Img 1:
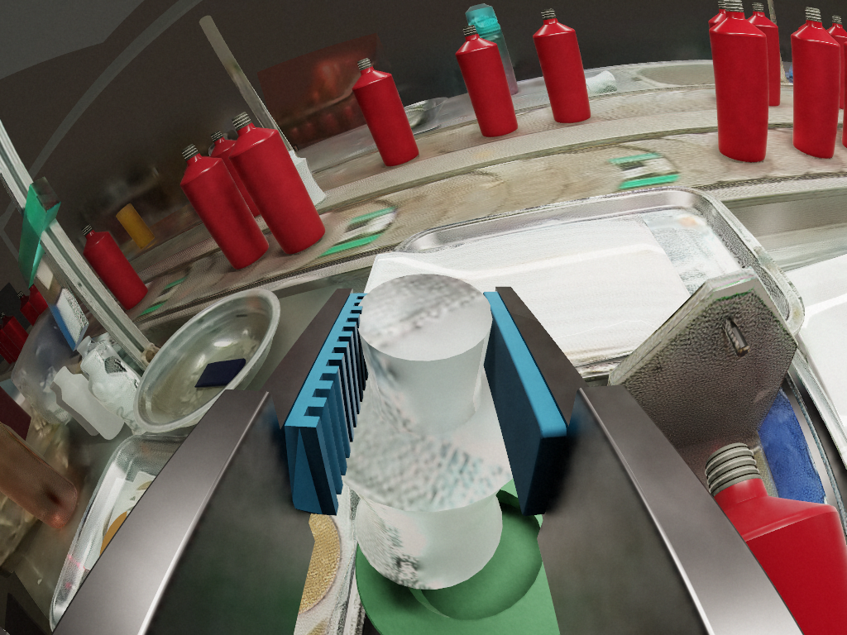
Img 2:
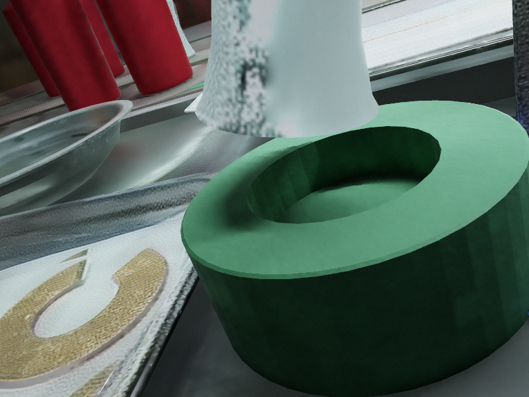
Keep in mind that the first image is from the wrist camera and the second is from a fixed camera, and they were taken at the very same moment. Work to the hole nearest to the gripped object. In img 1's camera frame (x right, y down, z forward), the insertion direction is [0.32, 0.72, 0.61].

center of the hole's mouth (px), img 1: (469, 550)
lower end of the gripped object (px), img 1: (428, 519)
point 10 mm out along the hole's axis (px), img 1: (464, 545)
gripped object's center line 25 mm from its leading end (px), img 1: (428, 495)
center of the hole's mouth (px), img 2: (338, 168)
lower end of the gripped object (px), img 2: (286, 106)
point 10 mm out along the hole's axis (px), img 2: (330, 142)
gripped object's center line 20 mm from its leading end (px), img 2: (286, 45)
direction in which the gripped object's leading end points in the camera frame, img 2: [0.02, 0.89, 0.46]
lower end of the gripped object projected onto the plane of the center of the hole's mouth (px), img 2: (306, 166)
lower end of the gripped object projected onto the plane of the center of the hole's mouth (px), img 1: (444, 534)
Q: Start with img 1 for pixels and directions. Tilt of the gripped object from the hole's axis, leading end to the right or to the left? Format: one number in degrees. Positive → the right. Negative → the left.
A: -18
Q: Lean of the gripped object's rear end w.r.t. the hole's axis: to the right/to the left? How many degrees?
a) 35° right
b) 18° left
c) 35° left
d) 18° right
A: d
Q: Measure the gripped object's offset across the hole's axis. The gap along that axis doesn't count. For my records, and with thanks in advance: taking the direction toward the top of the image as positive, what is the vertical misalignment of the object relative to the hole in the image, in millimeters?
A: +9.5 mm
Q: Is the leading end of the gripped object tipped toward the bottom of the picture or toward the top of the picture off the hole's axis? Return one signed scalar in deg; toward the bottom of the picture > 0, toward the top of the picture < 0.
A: 1
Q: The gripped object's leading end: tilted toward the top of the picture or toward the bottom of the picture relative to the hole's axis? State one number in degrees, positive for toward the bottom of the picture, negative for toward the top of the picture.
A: 1
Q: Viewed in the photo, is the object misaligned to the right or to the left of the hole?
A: Left
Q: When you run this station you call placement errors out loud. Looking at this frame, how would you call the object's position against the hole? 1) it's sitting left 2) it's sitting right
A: 1
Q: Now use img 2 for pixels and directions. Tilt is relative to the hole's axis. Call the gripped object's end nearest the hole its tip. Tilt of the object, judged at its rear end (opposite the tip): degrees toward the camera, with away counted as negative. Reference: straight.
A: 2°
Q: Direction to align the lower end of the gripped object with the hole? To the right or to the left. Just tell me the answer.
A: right
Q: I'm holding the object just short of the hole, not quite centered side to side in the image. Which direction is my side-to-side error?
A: Leftward.
